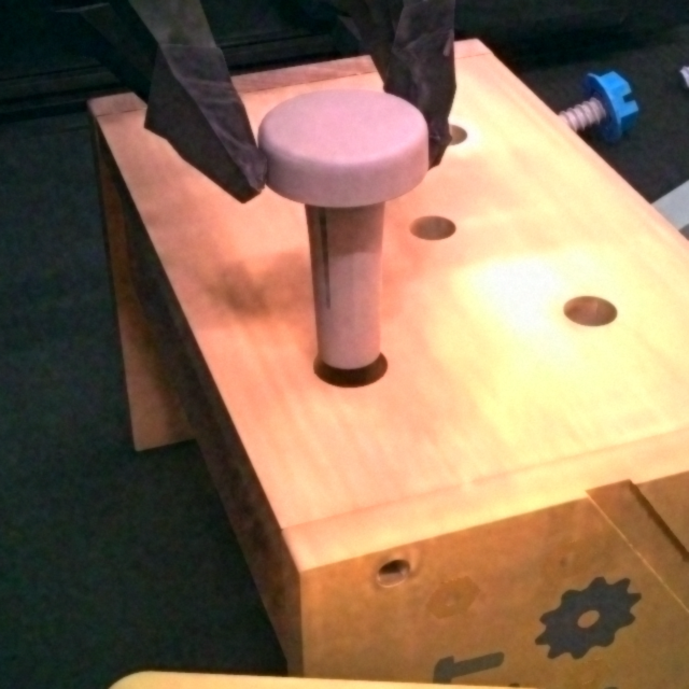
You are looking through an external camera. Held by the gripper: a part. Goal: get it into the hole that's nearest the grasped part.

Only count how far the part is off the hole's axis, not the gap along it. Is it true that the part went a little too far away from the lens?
Yes
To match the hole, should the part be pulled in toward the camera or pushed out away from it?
Pulled in
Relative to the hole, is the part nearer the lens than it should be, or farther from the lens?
Farther
